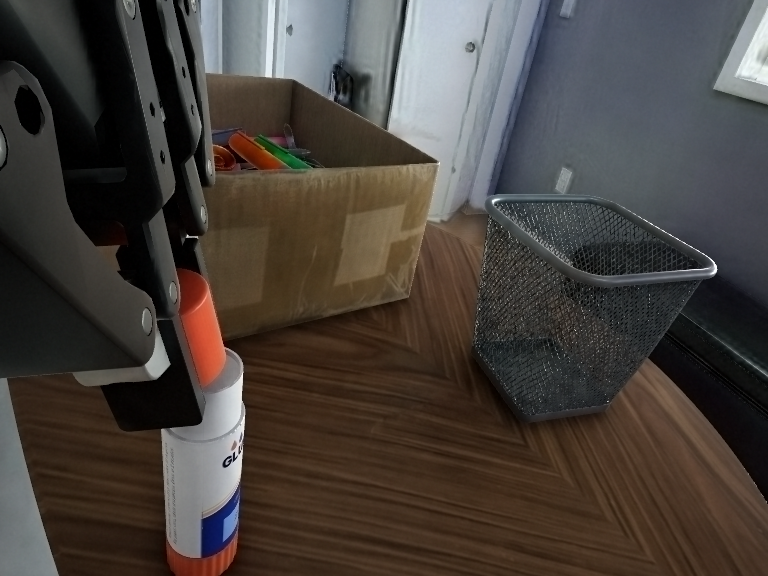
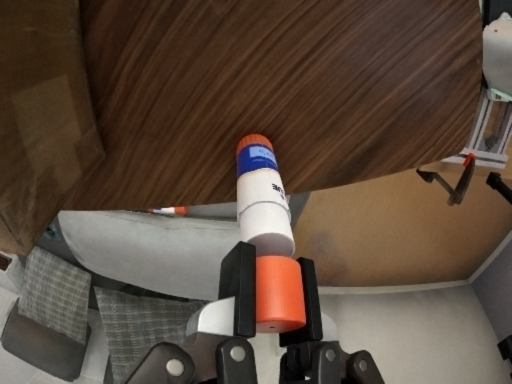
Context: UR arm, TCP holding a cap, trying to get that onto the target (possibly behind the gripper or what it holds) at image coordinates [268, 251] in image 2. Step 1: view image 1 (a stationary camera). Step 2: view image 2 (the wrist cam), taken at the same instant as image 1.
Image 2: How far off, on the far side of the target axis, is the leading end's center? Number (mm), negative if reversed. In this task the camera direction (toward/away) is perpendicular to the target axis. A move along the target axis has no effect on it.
7.6

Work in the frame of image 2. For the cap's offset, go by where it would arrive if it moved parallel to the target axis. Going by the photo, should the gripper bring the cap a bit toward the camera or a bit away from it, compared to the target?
A bit toward the camera, 7.6 mm.

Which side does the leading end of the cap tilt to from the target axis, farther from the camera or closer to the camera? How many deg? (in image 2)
Closer, 11°

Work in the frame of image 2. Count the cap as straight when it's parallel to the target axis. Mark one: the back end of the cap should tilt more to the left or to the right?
right

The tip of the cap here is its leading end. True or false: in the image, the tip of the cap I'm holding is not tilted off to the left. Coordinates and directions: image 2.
True
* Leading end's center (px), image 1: (179, 364)
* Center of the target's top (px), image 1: (204, 367)
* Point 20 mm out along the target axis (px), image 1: (205, 315)
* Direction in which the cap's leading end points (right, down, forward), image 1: [0.00, 0.81, 0.59]
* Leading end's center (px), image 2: (269, 269)
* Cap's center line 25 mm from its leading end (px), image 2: (272, 325)
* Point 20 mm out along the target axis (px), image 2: (273, 291)
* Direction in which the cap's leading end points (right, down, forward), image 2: [-0.02, -0.72, 0.69]
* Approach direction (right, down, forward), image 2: [-0.06, -0.58, 0.82]
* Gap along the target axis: 4.1 mm
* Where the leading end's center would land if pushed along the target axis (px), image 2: (268, 262)
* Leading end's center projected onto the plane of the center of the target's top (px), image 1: (179, 375)

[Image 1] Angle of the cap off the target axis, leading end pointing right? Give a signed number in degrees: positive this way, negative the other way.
12

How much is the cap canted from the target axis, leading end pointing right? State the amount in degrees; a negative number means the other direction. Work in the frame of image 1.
12
